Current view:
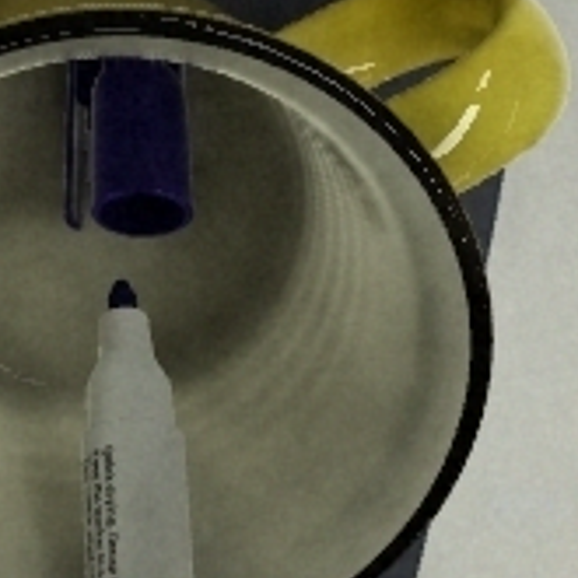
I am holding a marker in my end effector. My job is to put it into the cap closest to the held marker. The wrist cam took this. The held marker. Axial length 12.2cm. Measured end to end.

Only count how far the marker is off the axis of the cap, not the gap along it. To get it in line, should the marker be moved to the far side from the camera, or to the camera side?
To the camera side, 3.3 mm.
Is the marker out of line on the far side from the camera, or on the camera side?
On the far side from the camera, 3.3 mm.
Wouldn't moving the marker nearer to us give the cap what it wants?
Yes
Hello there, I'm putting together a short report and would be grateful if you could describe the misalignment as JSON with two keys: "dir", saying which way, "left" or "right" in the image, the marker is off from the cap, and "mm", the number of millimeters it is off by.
{"dir": "left", "mm": 3.4}
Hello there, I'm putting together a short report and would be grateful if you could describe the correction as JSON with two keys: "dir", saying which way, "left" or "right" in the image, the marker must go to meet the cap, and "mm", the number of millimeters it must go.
{"dir": "right", "mm": 3.4}
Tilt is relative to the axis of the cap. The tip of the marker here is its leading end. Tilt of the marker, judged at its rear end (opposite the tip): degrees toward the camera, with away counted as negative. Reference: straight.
7.3°
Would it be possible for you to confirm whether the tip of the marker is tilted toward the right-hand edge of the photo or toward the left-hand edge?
It is tilted toward the left-hand edge.
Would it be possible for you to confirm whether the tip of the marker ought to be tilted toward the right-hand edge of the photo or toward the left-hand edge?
It ought to be tilted toward the right-hand edge.
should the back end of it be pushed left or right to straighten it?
left
